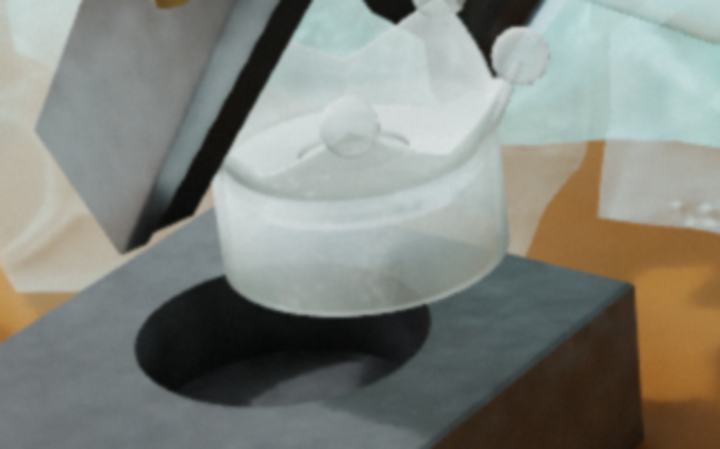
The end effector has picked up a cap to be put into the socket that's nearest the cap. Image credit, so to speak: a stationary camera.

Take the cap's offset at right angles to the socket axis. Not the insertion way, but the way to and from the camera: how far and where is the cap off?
9.2 mm too far from the camera

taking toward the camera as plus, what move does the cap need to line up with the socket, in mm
+9.2 mm

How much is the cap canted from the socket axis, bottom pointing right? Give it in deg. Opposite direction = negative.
1
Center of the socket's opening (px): [282, 331]
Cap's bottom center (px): [366, 251]
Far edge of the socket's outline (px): [277, 264]
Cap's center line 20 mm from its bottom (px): [349, 115]
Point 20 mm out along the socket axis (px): [266, 196]
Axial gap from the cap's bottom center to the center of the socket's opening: 5.7 mm
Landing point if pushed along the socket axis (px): [370, 289]
